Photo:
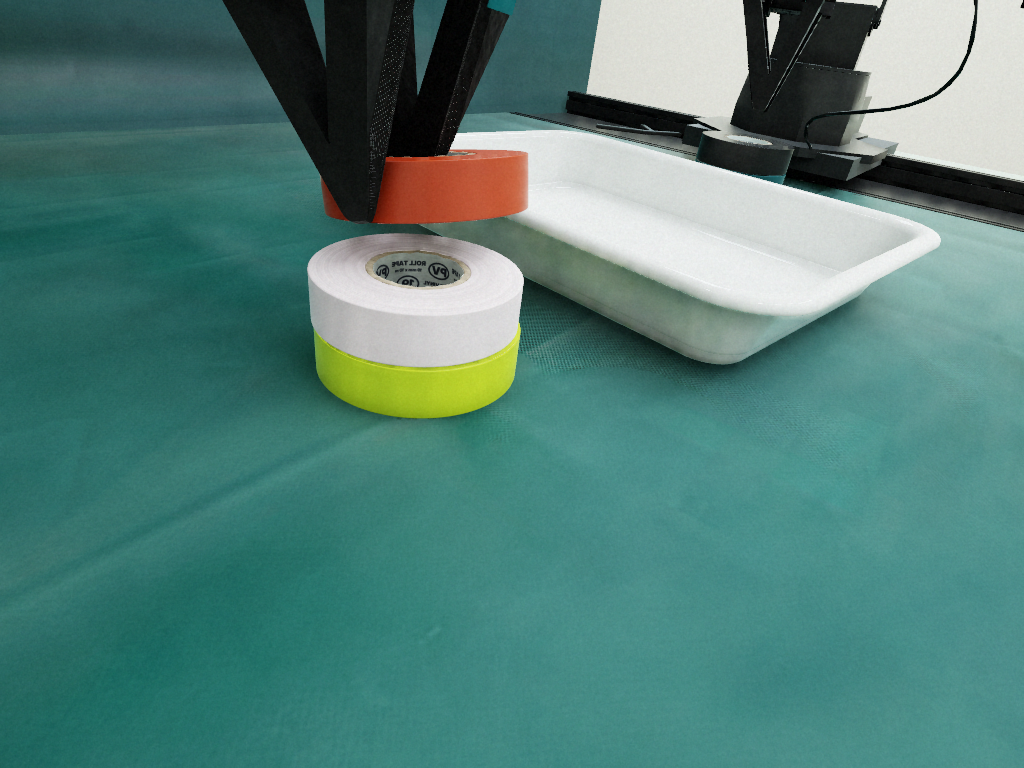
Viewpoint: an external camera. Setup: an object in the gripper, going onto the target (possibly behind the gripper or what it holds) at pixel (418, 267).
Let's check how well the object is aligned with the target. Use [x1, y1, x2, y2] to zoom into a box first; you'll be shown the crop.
[250, 120, 610, 480]
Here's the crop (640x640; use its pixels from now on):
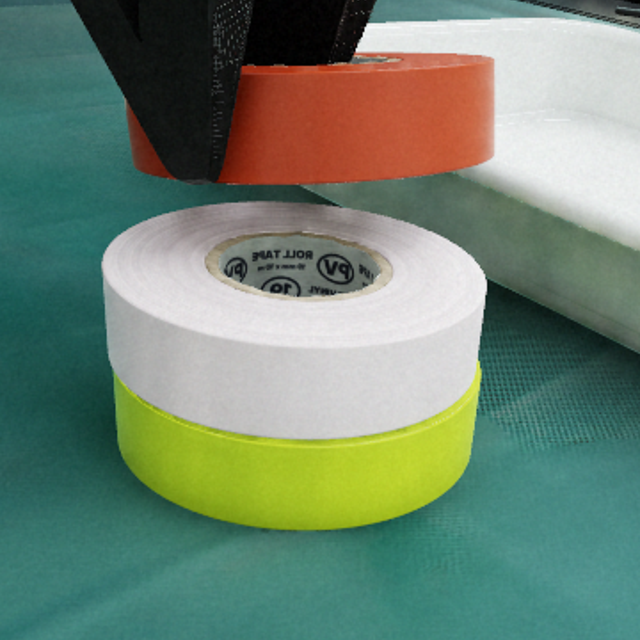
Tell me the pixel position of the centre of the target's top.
[300, 262]
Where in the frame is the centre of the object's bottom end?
[317, 156]
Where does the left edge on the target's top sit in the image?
[102, 249]
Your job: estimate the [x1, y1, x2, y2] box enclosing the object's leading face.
[133, 136, 495, 185]
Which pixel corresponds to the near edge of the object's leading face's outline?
[314, 184]
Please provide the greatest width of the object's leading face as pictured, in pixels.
362 px
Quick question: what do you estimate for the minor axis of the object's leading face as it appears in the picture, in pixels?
48 px
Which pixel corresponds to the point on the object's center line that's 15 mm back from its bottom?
[312, 81]
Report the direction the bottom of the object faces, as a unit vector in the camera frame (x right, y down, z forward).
[0.01, 0.91, 0.40]
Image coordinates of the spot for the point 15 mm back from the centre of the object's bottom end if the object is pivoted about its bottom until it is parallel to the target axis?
[320, 83]
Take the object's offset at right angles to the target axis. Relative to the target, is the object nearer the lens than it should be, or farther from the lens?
Farther
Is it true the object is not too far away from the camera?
No
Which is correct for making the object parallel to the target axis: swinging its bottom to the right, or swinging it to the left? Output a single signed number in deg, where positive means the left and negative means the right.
6
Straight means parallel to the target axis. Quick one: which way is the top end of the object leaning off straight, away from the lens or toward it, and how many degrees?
Away from the lens, 9°
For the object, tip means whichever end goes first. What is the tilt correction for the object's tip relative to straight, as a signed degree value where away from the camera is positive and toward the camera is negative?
+9°
